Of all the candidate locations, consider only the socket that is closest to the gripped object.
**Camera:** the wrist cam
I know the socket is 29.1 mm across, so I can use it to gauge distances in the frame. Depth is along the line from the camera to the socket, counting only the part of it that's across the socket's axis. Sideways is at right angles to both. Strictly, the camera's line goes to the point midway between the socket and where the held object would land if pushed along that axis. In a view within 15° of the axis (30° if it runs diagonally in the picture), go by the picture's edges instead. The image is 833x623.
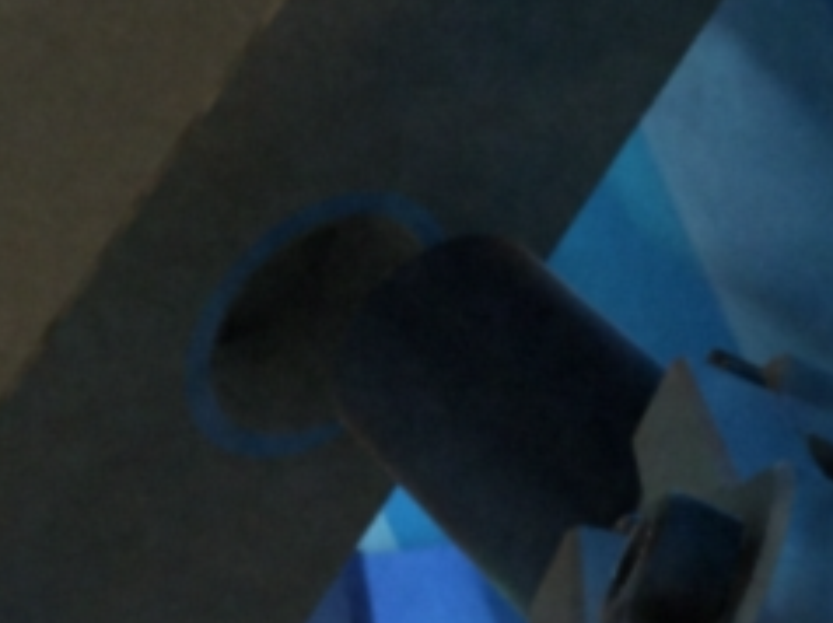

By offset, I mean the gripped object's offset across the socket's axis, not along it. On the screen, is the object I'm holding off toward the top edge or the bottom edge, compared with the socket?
top
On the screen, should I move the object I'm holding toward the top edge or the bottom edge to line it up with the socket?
bottom
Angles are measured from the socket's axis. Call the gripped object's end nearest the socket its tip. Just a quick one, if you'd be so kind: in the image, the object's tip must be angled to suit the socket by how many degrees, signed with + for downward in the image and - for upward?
+2°
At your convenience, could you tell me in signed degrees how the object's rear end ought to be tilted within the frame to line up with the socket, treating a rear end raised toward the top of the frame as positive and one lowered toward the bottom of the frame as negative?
+2°
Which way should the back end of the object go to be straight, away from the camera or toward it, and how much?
Away from the camera, 3 degrees.
